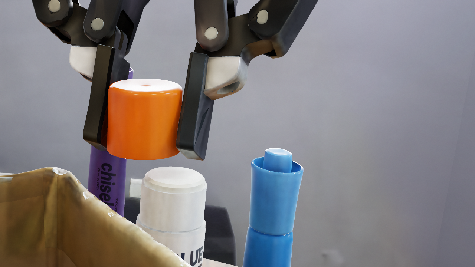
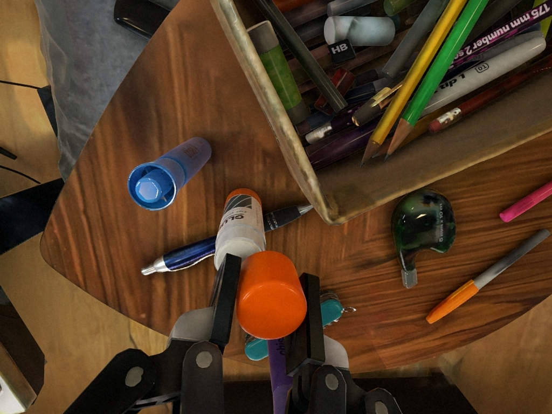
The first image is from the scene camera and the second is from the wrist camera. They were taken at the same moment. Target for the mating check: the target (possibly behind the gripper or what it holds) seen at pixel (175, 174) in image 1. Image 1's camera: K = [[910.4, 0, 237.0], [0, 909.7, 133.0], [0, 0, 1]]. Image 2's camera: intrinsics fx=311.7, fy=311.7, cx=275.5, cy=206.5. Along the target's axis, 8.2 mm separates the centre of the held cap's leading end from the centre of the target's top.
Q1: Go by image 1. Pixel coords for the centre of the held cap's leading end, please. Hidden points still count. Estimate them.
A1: (143, 150)

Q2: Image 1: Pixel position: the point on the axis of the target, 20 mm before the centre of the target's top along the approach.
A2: (179, 124)

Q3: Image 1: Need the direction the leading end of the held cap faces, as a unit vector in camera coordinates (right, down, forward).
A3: [-0.03, 0.97, 0.25]

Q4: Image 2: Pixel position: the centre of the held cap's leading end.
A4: (266, 277)

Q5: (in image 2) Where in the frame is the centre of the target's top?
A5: (239, 263)

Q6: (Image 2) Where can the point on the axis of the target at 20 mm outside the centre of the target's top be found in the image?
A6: (238, 286)

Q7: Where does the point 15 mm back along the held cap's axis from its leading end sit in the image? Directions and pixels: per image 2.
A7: (270, 297)

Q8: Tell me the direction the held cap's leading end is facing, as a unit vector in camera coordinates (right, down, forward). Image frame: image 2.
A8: [-0.14, -0.33, 0.93]

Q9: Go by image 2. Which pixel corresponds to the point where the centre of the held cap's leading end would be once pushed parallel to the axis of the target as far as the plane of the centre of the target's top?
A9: (265, 268)

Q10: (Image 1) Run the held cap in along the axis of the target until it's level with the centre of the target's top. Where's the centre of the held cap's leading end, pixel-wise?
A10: (142, 170)

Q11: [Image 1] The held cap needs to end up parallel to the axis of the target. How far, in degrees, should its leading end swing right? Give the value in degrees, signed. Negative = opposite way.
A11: -3.3

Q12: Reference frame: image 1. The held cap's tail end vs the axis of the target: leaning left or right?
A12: left

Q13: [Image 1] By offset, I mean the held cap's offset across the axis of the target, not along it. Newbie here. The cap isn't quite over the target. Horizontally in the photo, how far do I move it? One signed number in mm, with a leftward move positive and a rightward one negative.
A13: -12.5 mm

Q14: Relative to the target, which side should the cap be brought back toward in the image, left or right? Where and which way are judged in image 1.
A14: Right

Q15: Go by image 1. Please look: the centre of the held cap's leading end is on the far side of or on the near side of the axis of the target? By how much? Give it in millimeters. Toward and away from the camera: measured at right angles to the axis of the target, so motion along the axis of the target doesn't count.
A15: far side, 2.2 mm

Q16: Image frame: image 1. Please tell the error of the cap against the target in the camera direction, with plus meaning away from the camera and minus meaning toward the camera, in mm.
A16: +2.2 mm

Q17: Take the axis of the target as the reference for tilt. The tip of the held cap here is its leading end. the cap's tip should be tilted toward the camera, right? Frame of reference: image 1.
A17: no
